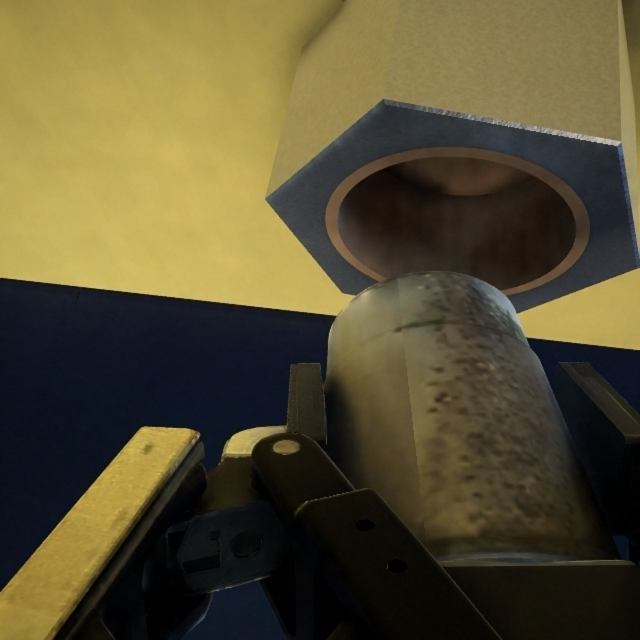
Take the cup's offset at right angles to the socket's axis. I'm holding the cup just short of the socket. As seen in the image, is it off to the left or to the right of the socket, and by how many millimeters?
To the left, 5.2 mm
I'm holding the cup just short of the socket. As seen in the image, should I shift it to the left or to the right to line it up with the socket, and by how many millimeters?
To the right, 5.2 mm
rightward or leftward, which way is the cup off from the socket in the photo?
leftward
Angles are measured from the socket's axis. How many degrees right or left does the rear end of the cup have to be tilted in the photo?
12° left.
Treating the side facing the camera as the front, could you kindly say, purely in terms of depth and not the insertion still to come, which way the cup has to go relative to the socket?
Toward the front
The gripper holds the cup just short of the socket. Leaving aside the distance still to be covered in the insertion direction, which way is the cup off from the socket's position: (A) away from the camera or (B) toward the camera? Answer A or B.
A
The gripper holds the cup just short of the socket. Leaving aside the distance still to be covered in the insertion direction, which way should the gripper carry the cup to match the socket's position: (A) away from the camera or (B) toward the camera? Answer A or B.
B
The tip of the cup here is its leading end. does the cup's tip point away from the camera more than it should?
yes
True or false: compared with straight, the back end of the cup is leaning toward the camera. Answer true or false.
true
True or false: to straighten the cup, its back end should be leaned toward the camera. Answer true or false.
false
